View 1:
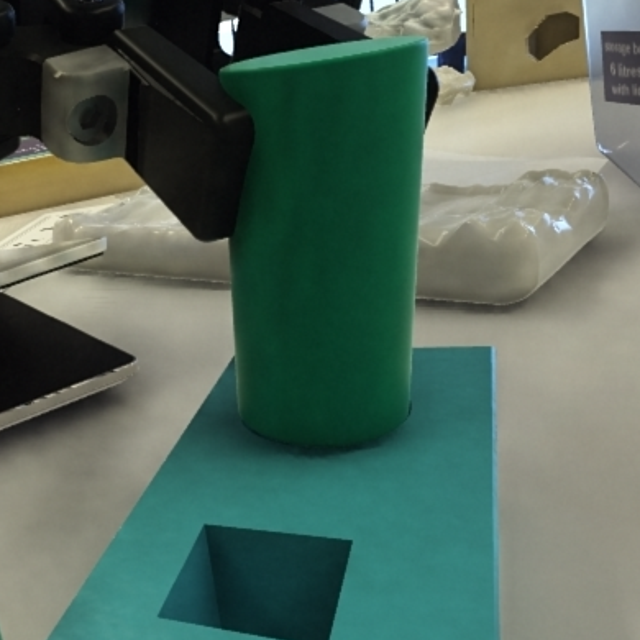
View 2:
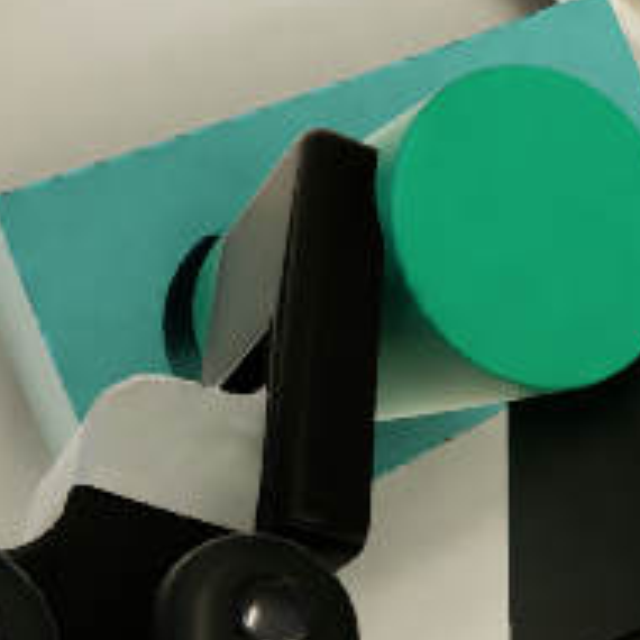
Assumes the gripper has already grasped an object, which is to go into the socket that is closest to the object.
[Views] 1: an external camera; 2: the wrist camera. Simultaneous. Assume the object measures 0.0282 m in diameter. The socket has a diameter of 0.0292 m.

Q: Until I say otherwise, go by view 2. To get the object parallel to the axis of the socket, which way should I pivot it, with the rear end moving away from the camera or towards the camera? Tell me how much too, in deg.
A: 0°

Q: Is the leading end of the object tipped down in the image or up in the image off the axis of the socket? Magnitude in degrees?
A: 4° down

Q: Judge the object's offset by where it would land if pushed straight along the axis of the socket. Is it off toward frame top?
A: Yes

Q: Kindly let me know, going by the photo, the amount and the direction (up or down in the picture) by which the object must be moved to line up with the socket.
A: Down, 1.1 mm

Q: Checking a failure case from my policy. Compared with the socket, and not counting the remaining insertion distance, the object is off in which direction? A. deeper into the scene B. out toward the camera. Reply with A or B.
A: A
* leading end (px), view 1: [320, 406]
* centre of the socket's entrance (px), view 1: [322, 407]
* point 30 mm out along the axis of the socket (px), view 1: [308, 247]
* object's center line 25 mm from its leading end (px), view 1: [319, 272]
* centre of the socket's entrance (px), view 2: [276, 329]
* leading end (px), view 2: [301, 317]
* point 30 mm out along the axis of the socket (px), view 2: [378, 315]
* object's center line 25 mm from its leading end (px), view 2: [383, 287]
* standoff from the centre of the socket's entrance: 1.7 mm
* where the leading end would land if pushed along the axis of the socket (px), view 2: [296, 318]
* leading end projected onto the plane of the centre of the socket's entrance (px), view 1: [320, 415]
